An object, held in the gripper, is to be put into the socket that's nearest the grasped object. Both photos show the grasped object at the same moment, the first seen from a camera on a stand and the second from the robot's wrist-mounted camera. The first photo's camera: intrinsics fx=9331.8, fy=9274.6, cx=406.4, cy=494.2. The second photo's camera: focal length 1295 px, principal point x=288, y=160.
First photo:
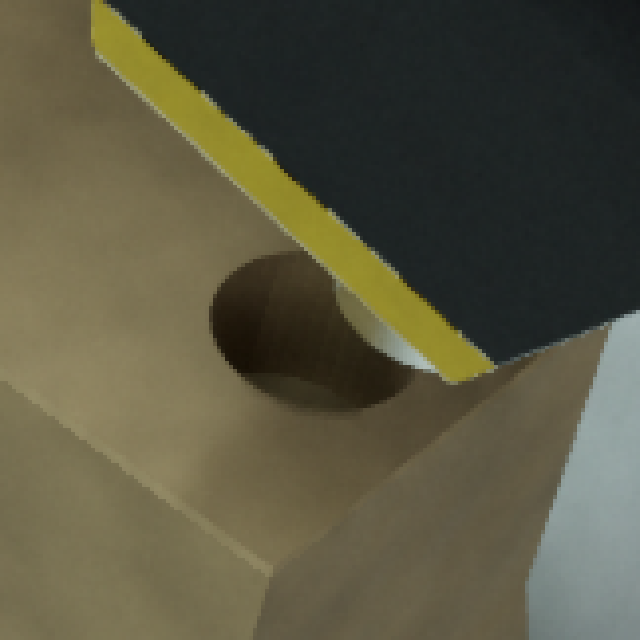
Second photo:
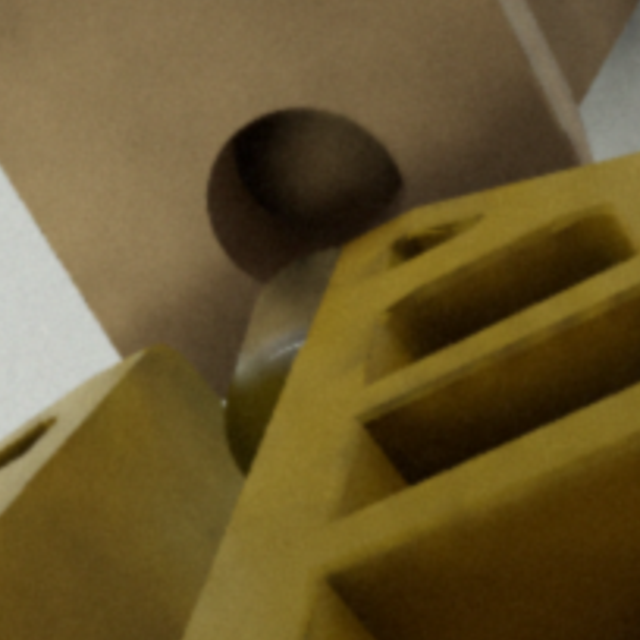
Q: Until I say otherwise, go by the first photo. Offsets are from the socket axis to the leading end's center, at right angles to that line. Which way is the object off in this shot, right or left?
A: It's off to the right.

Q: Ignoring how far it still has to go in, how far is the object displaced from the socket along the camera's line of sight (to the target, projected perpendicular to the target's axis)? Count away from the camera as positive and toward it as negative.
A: -2.8 mm
